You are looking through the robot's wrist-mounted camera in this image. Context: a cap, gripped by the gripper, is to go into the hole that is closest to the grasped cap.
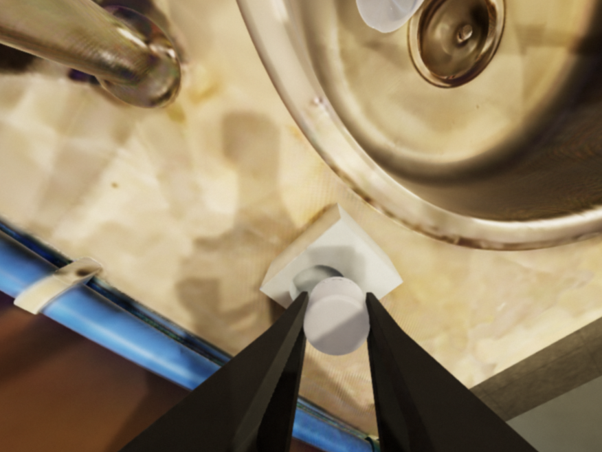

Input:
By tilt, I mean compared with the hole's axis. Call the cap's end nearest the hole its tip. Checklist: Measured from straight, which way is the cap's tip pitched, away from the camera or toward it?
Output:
The tip is pitched 12° away from the camera.

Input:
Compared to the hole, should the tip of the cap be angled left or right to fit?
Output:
Left.

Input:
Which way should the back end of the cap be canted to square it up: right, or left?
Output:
It should be canted right.

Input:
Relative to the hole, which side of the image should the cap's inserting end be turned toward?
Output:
Left

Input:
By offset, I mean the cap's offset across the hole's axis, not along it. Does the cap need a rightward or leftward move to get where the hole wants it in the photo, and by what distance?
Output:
Leftward, 10.4 mm
